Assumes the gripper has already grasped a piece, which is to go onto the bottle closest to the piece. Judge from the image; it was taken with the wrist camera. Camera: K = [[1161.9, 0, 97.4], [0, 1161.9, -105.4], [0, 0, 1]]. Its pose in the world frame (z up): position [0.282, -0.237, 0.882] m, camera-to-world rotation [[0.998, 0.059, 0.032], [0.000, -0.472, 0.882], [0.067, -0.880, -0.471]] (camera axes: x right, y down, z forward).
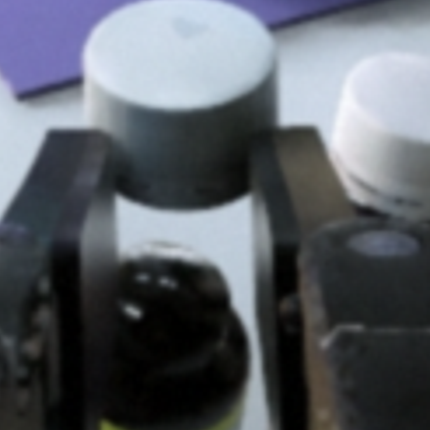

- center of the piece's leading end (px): [182, 145]
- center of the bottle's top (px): [164, 291]
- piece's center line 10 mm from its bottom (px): [180, 75]
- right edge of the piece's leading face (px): [278, 151]
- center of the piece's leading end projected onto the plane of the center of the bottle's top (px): [165, 279]
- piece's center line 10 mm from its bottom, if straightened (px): [192, 74]

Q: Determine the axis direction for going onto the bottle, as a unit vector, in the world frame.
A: [0.00, 0.00, -1.00]

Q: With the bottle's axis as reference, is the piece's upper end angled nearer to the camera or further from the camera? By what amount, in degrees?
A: nearer, 1 deg

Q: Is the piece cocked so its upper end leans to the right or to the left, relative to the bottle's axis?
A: left

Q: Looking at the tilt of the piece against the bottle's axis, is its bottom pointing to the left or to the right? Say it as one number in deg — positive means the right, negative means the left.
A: 7

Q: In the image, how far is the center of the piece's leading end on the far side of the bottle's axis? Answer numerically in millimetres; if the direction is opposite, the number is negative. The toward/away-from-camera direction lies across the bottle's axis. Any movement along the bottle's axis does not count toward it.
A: 2

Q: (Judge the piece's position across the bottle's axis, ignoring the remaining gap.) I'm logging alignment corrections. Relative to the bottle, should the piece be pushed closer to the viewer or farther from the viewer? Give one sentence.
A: It should be pushed closer to the viewer.

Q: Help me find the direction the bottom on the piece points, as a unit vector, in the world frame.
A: [0.13, 0.01, -0.99]
